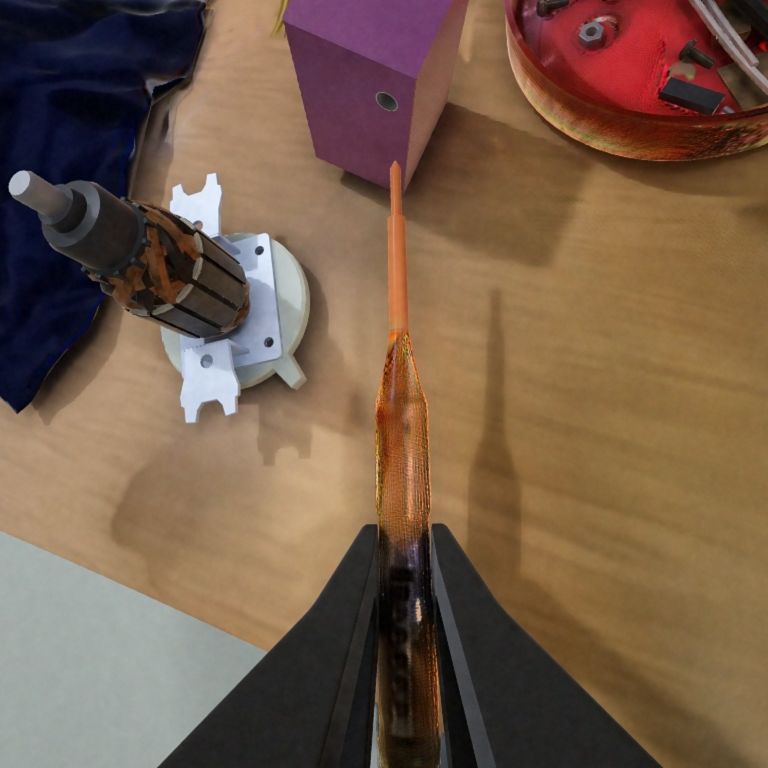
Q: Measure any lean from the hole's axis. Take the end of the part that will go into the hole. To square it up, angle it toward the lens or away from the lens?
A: Toward the lens
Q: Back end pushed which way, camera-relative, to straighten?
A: Away from the camera.
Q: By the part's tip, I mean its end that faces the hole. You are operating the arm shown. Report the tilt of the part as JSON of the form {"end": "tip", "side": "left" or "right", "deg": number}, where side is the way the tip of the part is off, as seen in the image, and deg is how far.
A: {"end": "tip", "side": "left", "deg": 24}
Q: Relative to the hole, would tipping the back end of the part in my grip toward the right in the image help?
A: No
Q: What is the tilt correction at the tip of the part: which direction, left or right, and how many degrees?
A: Right, 24°
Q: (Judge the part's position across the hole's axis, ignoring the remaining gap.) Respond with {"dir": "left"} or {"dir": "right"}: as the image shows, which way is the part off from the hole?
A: {"dir": "right"}
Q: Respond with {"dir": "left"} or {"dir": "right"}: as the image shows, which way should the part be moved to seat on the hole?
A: {"dir": "left"}
